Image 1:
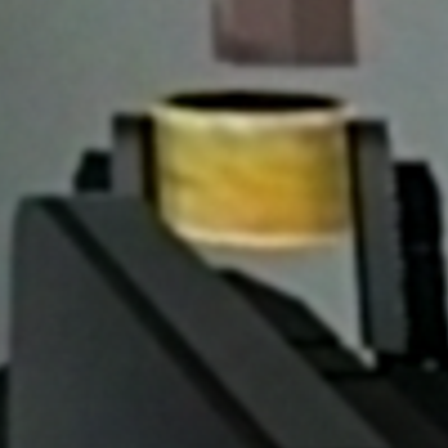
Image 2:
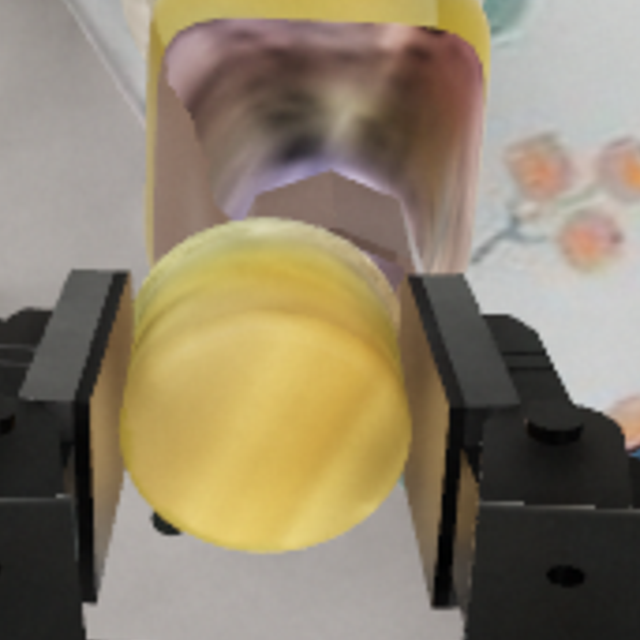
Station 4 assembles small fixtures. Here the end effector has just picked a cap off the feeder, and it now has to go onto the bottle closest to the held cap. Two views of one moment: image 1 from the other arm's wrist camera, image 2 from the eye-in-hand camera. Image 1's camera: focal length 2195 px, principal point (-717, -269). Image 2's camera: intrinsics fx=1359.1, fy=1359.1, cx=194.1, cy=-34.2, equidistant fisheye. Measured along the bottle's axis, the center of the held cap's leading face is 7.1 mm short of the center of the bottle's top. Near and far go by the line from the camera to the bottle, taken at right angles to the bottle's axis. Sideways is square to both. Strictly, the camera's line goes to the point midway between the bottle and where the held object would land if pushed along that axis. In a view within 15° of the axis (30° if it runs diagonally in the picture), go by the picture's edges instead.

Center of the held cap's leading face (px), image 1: (249, 101)
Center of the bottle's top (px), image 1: (296, 61)
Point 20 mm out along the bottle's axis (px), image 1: (302, 176)
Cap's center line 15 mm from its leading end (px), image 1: (254, 187)
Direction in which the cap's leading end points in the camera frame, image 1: [-0.04, -1.00, 0.04]
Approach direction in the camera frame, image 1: [-0.03, -1.00, 0.05]
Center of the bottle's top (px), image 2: (328, 325)
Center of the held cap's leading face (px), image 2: (265, 341)
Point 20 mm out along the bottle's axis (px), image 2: (334, 411)
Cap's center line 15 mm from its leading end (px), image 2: (265, 410)
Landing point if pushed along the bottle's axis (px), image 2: (265, 313)
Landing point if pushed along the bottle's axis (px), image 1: (247, 61)

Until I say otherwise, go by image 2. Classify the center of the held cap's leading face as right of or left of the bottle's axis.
Left

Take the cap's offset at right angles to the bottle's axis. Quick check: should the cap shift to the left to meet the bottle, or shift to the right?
It should shift to the right.

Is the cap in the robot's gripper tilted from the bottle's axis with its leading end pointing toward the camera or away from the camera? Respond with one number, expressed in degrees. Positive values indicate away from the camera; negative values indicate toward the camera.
-1

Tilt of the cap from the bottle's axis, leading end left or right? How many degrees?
0°

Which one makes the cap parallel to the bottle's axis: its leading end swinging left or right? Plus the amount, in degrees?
0°
